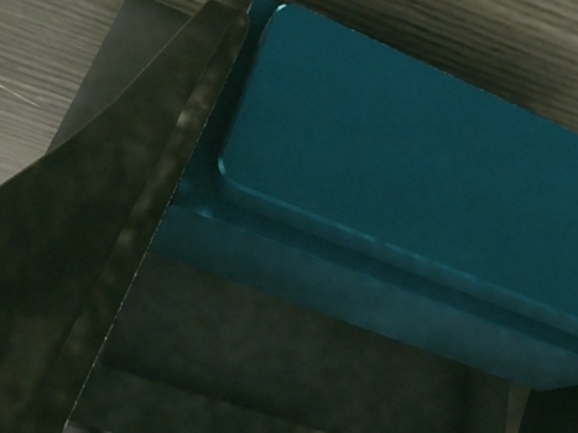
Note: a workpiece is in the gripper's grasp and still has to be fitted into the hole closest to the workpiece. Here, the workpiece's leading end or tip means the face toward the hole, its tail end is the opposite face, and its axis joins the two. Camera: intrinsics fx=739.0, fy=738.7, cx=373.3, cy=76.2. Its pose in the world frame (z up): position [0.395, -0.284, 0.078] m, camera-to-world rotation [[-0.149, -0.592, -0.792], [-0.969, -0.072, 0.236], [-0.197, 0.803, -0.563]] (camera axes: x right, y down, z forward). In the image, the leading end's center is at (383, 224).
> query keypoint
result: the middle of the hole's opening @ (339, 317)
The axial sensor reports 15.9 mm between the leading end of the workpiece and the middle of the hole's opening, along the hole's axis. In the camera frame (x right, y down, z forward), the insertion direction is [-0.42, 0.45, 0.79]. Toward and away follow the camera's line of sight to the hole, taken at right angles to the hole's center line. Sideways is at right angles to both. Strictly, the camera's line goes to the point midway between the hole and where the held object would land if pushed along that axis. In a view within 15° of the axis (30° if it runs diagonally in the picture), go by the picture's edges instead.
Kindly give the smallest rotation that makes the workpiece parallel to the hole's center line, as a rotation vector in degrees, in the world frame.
[0, 0, 0]
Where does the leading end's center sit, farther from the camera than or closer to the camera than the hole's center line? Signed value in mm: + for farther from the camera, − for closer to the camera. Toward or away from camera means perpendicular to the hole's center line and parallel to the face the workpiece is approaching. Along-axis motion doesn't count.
6
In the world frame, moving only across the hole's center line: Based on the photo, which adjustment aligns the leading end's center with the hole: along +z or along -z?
+z
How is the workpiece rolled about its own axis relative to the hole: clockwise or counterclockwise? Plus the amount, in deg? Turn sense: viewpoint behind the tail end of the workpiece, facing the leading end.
clockwise, 1°
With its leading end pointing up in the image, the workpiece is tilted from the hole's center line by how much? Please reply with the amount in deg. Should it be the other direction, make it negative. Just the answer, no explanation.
0
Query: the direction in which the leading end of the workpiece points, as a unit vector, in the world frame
[-0.83, 0.55, -0.01]
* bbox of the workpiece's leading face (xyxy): [141, 57, 563, 394]
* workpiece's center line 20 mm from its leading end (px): (447, 180)
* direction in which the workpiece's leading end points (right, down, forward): [-0.41, 0.45, 0.79]
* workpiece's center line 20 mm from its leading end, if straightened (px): (448, 179)
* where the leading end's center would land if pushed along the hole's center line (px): (342, 251)
